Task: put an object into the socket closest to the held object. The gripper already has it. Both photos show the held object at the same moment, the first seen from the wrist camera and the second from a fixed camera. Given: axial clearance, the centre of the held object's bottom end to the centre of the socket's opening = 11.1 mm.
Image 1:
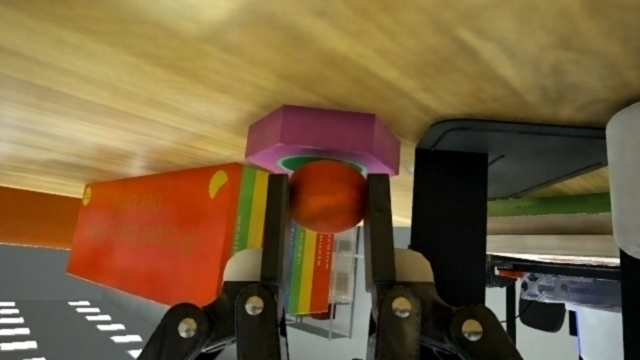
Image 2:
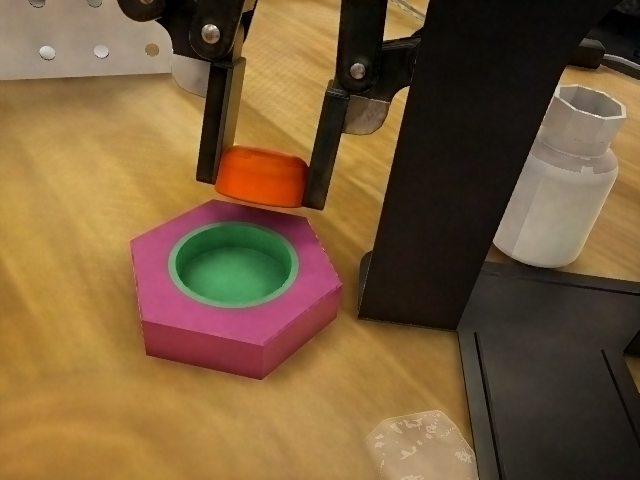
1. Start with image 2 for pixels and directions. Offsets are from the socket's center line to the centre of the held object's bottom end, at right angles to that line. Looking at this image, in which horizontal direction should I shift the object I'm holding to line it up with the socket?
To the left.

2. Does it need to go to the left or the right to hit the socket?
left

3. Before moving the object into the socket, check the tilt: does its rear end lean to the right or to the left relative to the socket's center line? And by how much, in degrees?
8 degrees right

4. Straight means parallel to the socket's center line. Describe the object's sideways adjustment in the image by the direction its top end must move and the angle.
Left, 8°

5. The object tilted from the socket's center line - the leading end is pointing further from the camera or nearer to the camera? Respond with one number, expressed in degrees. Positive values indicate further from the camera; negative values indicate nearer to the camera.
-27

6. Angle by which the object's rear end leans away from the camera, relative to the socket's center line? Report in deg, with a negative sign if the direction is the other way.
27

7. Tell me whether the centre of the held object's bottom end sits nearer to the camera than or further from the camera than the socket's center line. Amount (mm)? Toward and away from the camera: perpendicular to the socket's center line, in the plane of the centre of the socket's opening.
18.3 mm further

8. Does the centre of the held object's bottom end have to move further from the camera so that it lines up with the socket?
No
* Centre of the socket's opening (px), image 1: (322, 167)
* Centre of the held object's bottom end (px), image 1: (327, 185)
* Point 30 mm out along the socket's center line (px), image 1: (315, 237)
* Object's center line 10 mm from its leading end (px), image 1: (326, 206)
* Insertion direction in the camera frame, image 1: [0.09, -0.98, 0.20]
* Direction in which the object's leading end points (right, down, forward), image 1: [0.05, -0.78, 0.63]
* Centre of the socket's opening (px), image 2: (234, 260)
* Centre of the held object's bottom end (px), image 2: (259, 197)
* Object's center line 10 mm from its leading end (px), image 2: (265, 167)
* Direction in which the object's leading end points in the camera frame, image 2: [-0.19, 0.96, 0.20]
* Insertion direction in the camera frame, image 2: [-0.11, 0.77, 0.63]
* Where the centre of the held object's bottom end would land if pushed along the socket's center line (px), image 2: (258, 224)
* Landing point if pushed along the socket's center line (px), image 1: (330, 157)
